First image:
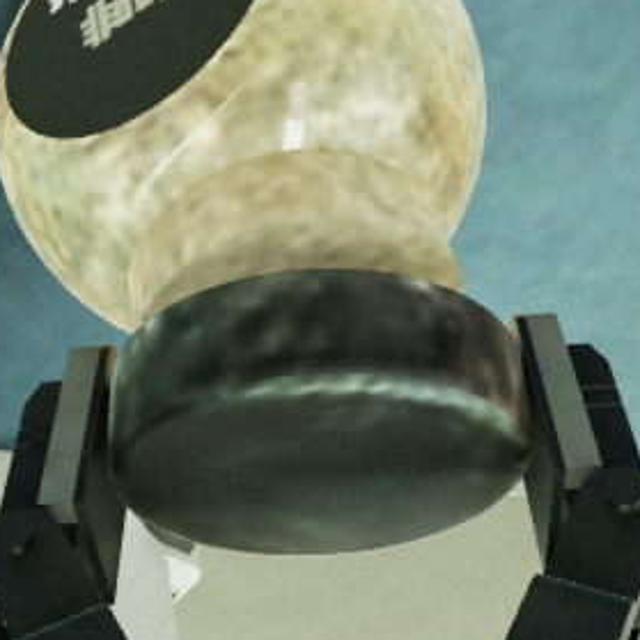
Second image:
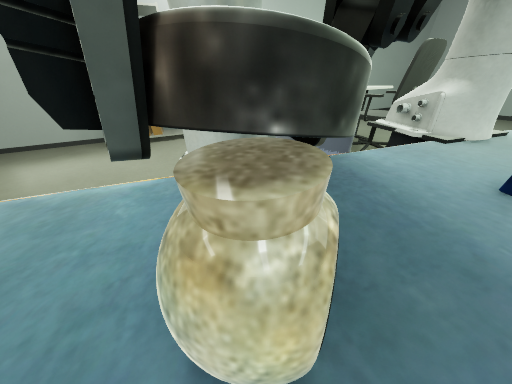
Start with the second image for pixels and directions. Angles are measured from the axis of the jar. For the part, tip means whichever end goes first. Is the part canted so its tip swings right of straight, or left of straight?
Left
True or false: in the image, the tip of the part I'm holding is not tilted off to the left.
False
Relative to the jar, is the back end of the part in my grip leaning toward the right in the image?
Yes
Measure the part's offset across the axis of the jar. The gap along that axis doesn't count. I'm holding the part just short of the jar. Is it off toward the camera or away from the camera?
It's off away from the camera.
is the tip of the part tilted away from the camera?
no
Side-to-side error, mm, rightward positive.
-1.1 mm
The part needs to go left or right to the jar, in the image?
Right
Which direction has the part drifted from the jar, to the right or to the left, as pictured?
It has drifted to the left.
